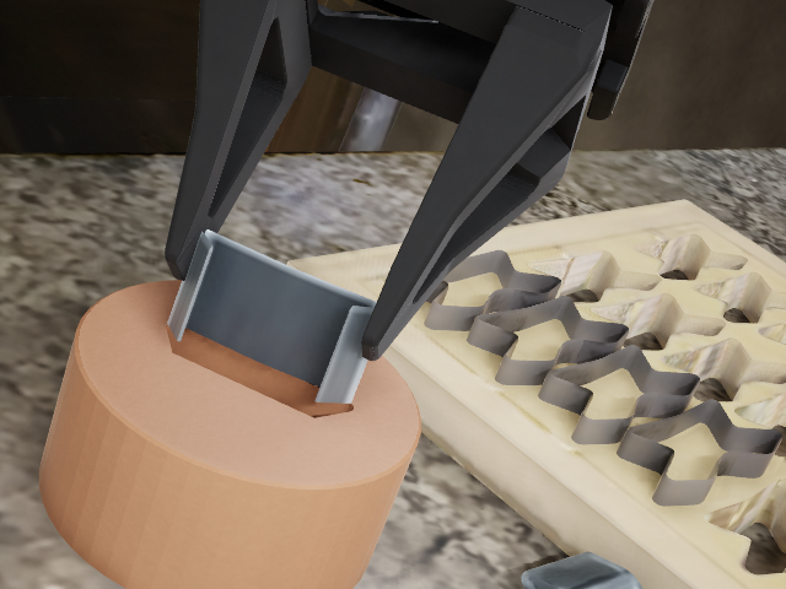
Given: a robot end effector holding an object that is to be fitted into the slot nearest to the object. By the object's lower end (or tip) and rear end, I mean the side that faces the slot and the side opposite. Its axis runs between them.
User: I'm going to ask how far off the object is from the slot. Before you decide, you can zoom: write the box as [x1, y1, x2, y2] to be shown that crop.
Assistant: [60, 130, 490, 560]
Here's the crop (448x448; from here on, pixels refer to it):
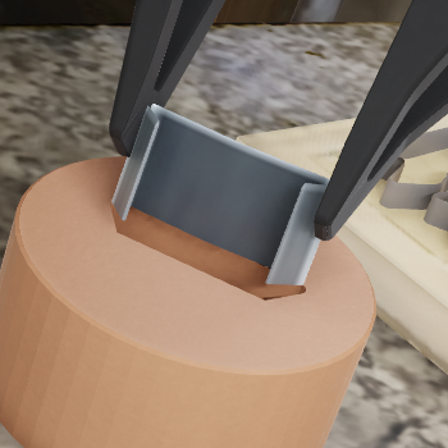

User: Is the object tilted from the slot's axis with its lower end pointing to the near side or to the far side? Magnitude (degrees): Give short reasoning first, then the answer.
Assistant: Lower end at [202, 245]
20 mm back along its center line: [232, 162]
If it were straight, that would be at [228, 168]
The difference has a component of 8.6 px to the far side
At about 2.15 px/mm, that's 8.6 / 2.15 = 4.0 mm
Its rear end leans asin(4.0 / 20) = 12° that way, so its lower end points to the near side
Final answer: near side, 12°

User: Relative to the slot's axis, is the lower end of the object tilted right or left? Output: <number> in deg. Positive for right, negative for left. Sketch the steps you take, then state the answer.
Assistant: Lower end at [202, 245]
20 mm back along its center line: [232, 162]
If it were straight, that would be at [228, 168]
The difference has a component of 2.5 px right
At about 4.69 px/mm, that's 2.5 / 4.69 = 0.5 mm
Its rear end leans asin(0.5 / 20) = 1° that way, so its lower end points left
Final answer: -1

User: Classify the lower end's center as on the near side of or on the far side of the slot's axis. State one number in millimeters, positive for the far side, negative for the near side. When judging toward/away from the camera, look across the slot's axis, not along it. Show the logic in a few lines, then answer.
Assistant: Lower end at [202, 245], slot at [201, 254]
Gap along the axis ≈ 3.1 mm
Pushed straight in, it lands at [198, 257]
Its miss has a component of 4.1 px to the near side
Scale that way ≈ 2.35 px/mm
Offset = 4.1 / 2.35 = 1.7 mm
Final answer: -1.7
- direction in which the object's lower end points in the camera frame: [-0.35, 0.90, 0.25]
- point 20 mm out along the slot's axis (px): [227, 177]
